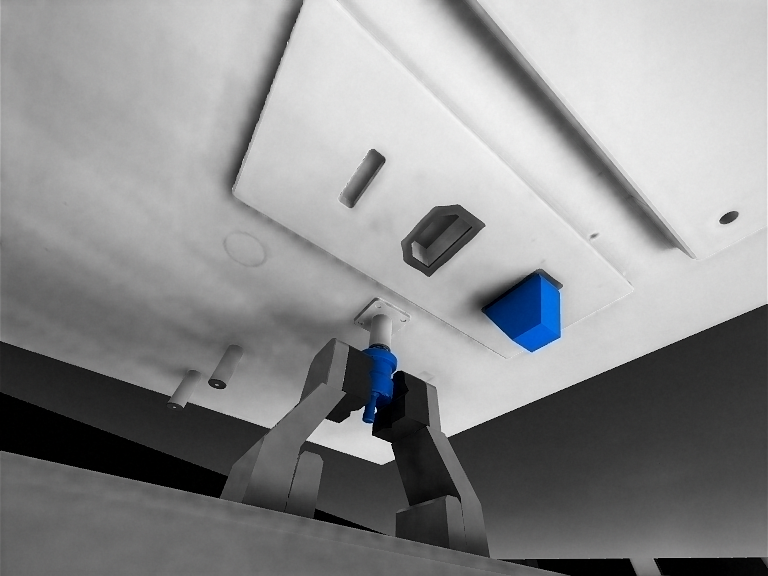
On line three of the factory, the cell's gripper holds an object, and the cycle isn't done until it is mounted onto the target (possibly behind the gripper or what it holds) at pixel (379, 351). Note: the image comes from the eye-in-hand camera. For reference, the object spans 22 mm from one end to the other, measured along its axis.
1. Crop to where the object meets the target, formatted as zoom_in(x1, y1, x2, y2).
zoom_in(310, 320, 450, 460)
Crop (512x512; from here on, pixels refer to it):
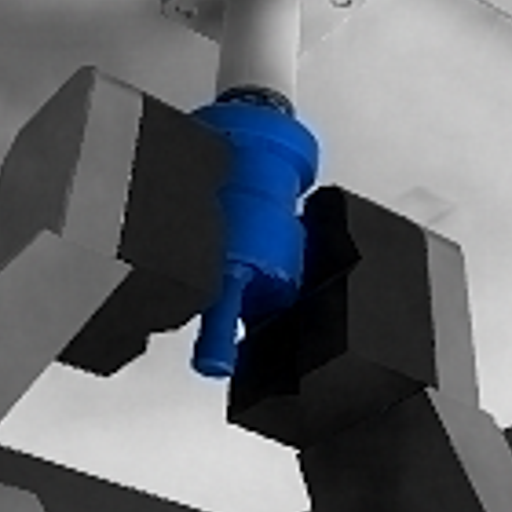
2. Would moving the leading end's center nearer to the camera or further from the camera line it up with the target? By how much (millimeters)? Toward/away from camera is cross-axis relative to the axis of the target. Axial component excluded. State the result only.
0 mm
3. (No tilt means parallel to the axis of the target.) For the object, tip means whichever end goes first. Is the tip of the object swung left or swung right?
It's swung right.
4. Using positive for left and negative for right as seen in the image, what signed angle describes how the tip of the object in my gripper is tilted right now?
-3°
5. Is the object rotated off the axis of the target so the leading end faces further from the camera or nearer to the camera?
Nearer
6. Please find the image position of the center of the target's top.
(253,116)
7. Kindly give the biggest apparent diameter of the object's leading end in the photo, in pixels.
147 px
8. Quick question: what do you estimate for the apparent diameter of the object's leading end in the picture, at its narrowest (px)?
76 px
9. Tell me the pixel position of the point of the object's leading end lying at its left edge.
(173,130)
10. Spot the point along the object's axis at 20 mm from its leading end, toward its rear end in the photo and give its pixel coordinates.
(215,346)
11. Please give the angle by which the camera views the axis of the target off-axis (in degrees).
54 degrees
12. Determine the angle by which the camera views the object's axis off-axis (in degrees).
60 degrees
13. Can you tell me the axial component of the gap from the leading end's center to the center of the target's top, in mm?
3 mm
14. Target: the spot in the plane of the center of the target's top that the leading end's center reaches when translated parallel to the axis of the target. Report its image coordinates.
(248,115)
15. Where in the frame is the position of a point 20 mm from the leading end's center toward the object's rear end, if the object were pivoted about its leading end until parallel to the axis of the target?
(228,339)
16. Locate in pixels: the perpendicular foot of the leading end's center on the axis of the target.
(250,141)
